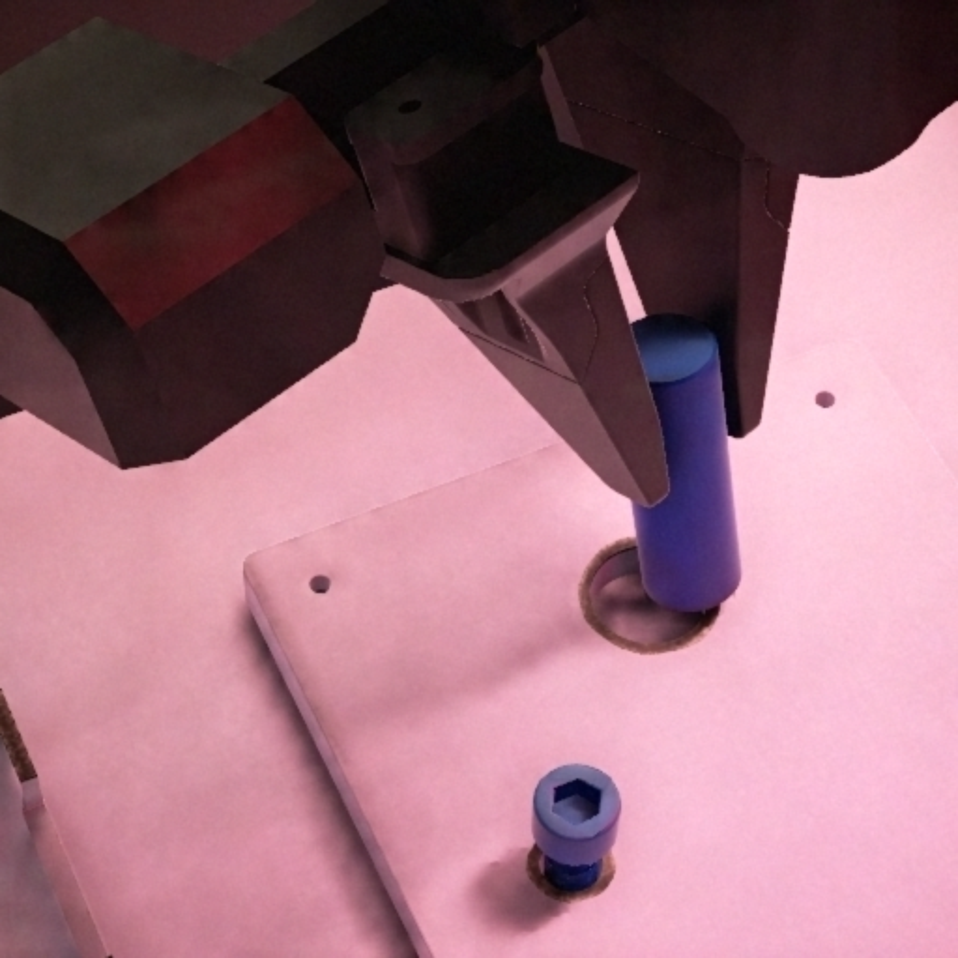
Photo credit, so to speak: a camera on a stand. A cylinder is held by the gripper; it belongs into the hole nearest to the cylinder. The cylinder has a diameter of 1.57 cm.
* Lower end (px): [692, 576]
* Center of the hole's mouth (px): [649, 594]
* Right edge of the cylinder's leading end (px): [742, 577]
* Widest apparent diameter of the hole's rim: 118 px
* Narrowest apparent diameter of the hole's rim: 98 px
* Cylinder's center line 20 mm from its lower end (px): [680, 488]
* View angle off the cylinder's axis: 43°
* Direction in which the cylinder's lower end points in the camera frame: [0.14, 0.70, 0.70]
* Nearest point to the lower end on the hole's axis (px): [650, 582]
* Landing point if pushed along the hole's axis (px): [690, 588]
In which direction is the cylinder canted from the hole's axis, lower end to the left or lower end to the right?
Right
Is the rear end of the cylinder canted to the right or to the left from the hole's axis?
Left
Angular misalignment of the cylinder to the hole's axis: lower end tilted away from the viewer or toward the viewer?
Toward
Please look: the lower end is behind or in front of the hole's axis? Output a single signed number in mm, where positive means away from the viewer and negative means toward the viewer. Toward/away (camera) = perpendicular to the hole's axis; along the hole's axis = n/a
2.1
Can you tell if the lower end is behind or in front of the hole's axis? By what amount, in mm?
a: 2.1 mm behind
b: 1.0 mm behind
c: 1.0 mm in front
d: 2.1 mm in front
a
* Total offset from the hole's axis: 6.7 mm
